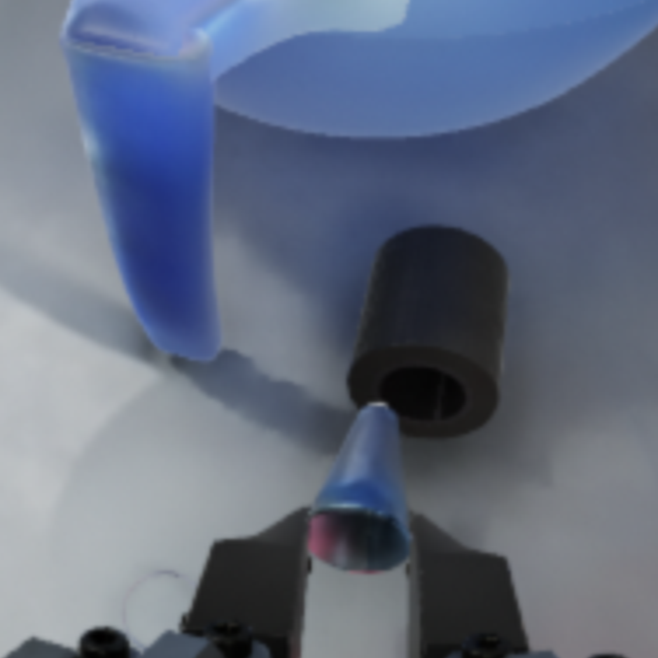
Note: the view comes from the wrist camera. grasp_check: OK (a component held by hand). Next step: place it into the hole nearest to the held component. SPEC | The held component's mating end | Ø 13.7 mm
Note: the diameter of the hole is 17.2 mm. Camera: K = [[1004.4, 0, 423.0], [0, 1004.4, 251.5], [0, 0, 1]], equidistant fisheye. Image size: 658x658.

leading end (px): [380, 409]
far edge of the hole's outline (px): [417, 420]
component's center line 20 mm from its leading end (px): [364, 492]
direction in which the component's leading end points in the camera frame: [0.10, -0.59, 0.80]
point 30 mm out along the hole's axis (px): [402, 525]
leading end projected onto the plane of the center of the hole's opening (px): [388, 366]

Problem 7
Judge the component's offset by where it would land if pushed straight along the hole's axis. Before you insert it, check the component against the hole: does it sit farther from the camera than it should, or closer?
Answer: Closer

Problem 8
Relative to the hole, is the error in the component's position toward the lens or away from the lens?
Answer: Toward the lens

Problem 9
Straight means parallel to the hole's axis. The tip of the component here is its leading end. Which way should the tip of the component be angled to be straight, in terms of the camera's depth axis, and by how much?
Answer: Toward the camera, 7.6°
